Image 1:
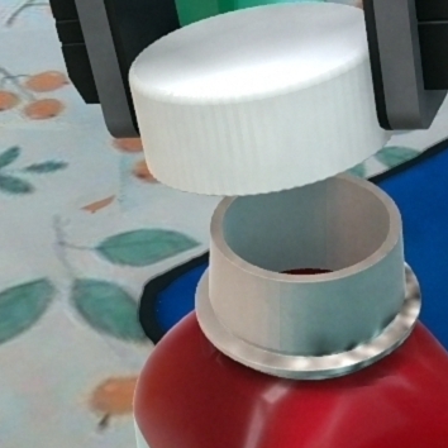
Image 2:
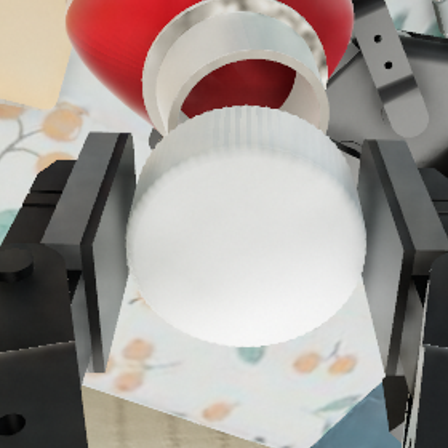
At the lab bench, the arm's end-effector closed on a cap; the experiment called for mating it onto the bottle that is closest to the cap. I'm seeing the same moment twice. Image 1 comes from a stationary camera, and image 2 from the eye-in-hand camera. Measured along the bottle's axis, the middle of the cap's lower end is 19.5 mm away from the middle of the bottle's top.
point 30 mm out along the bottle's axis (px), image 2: (282, 218)
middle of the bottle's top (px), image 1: (305, 221)
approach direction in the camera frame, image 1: [0.07, 0.77, 0.63]
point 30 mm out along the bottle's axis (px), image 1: (302, 70)
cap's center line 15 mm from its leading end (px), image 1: (254, 53)
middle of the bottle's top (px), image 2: (250, 125)
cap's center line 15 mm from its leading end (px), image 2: (246, 252)

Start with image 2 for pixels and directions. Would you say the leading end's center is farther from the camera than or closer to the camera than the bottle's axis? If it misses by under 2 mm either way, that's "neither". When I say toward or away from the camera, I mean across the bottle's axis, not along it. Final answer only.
farther

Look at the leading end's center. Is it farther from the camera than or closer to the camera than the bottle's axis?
farther
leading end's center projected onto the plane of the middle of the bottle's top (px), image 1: (273, 235)
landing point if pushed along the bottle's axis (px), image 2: (230, 148)
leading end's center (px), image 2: (247, 207)

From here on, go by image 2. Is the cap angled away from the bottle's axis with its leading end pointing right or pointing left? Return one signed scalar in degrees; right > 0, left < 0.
+8

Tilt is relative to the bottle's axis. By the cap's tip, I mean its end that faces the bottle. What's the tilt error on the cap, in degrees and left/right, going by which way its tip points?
8° right

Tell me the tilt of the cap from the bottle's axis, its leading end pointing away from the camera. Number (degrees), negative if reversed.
+10

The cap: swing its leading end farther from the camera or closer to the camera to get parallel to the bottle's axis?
closer
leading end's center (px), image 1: (270, 140)

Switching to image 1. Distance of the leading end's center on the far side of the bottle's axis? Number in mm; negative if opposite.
-3.8

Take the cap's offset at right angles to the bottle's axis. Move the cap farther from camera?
Yes

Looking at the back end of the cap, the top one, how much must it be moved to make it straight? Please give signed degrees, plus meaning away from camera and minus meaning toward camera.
-11°

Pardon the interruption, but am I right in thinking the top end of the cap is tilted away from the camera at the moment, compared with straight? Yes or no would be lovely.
Yes
